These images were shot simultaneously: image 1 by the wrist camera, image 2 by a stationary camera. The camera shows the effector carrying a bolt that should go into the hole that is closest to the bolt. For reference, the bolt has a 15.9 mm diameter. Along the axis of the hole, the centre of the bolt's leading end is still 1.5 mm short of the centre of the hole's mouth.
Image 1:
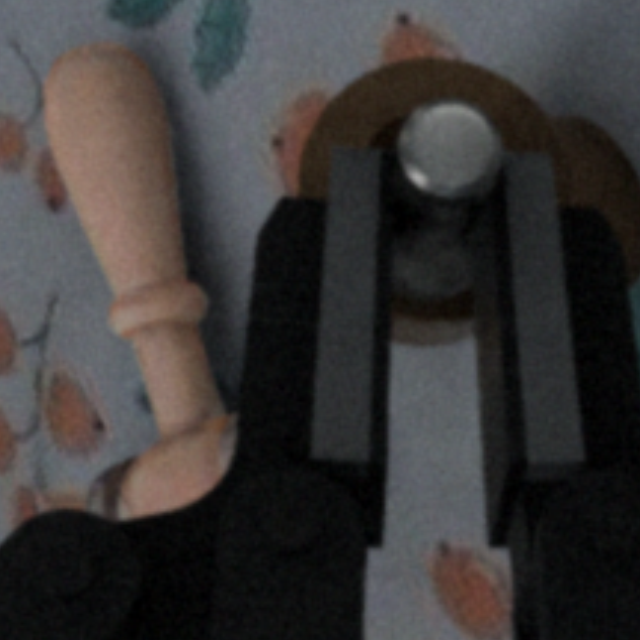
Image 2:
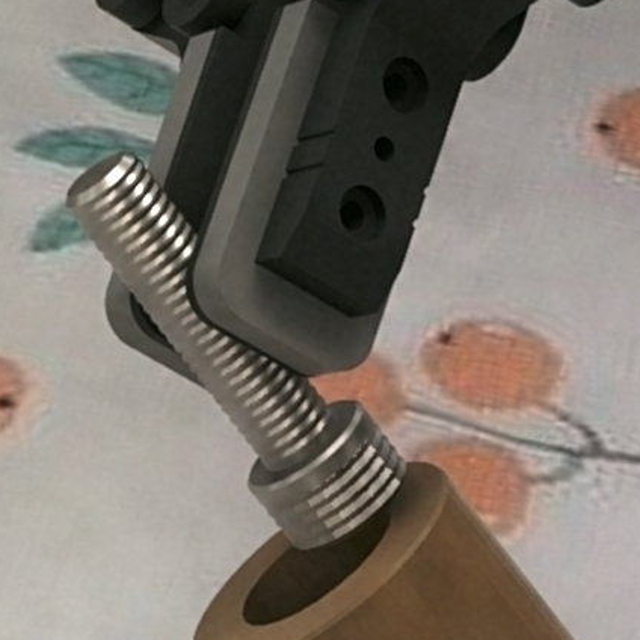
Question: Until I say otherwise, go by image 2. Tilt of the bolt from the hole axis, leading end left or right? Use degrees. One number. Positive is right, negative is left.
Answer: -1
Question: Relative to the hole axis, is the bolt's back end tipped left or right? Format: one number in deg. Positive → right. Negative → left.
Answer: 1
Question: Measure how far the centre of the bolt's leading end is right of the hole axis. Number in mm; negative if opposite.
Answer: 7.1
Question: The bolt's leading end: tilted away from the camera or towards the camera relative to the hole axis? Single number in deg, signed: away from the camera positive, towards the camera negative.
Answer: 1
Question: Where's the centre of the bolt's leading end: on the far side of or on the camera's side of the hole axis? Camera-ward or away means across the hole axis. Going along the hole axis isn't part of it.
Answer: far side
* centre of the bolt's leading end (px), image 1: [425, 240]
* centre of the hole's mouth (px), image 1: [436, 185]
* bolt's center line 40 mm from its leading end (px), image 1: [444, 168]
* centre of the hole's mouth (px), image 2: [316, 563]
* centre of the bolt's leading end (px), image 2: [353, 508]
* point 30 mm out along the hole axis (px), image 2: [158, 364]
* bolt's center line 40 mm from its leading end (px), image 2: [146, 239]
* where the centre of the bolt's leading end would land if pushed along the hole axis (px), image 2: [360, 518]
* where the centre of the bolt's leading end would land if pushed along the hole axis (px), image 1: [425, 242]
